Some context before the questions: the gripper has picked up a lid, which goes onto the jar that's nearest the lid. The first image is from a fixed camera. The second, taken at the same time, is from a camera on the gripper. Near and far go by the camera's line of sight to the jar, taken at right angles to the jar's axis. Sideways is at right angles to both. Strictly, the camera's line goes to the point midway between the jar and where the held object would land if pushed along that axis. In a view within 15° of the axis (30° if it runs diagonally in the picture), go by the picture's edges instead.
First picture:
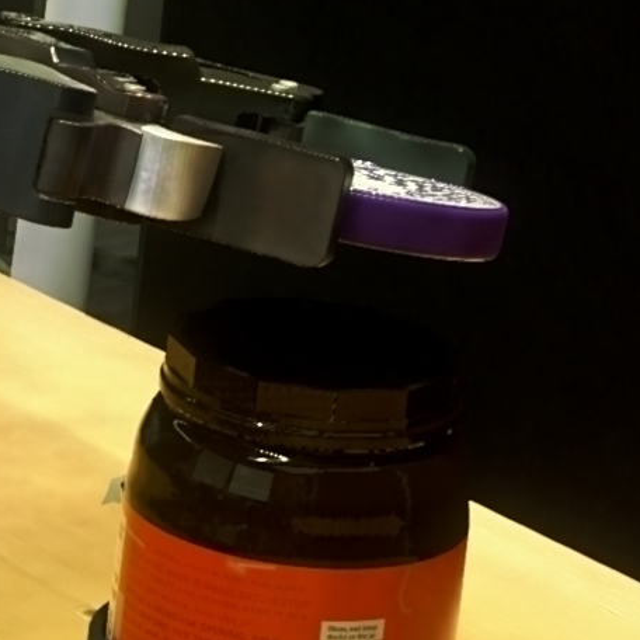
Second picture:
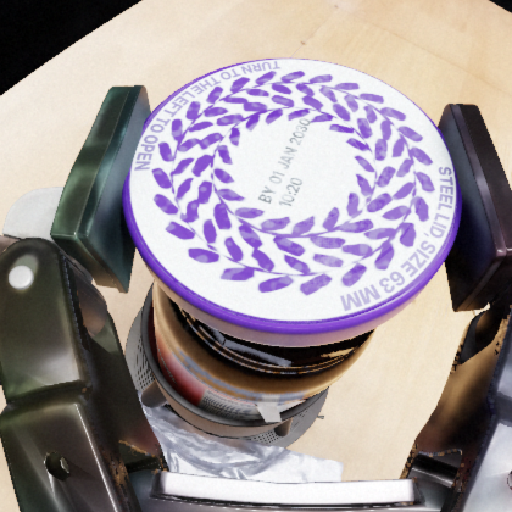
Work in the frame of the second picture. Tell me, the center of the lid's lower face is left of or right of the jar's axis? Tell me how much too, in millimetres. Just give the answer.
5.3 mm left
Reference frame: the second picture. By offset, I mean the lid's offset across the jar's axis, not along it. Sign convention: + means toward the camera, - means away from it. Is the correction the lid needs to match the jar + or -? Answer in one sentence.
The correction is -.
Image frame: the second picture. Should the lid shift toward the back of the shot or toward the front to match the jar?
Toward the back
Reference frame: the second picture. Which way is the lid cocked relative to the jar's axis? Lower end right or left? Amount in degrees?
11 degrees right
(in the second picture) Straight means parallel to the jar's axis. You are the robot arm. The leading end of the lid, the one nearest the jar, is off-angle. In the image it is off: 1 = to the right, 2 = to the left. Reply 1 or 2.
1
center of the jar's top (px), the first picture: (316, 342)
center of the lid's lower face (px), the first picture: (338, 221)
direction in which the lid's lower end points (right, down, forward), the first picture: [-0.21, 0.97, 0.14]
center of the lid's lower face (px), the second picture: (292, 191)
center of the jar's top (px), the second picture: (292, 245)
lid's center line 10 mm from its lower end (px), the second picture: (294, 160)
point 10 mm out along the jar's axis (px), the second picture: (302, 226)
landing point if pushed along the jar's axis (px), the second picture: (268, 244)
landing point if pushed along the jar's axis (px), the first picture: (324, 335)
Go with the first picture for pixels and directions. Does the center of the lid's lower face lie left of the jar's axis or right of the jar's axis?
right
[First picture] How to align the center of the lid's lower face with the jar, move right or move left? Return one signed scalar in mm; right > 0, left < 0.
-1.5
